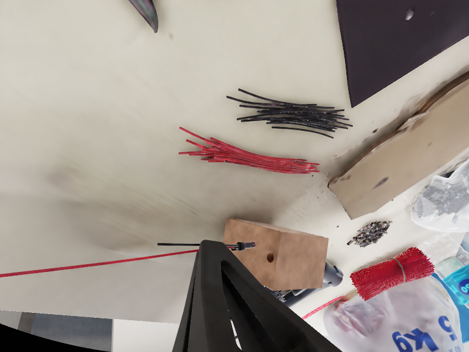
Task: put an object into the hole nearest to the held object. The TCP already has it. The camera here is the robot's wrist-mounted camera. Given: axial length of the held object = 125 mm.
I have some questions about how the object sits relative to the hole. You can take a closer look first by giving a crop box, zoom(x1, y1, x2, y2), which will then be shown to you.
zoom(200, 200, 300, 300)
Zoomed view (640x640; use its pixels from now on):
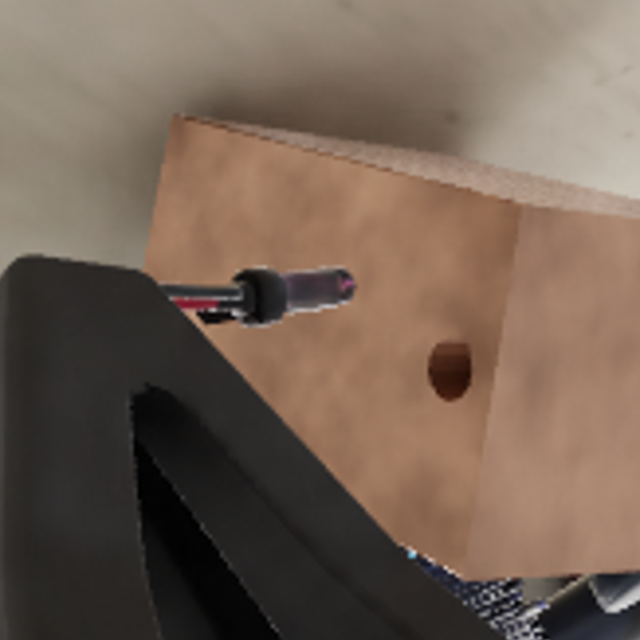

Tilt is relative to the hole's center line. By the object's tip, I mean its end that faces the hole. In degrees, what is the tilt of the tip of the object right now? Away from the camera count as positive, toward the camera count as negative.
+7°

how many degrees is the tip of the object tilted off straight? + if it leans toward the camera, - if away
-7°

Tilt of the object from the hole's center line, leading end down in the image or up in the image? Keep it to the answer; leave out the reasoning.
up

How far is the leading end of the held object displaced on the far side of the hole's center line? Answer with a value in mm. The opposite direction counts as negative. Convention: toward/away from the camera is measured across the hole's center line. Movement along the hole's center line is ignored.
0.7
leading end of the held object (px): (346, 285)
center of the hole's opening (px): (451, 367)
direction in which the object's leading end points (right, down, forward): [0.72, 0.11, 0.68]
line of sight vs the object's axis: 42°
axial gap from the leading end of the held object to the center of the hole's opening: 14.8 mm
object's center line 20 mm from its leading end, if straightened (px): (191, 272)
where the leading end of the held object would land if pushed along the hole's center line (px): (448, 293)
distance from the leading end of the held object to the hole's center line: 7.7 mm
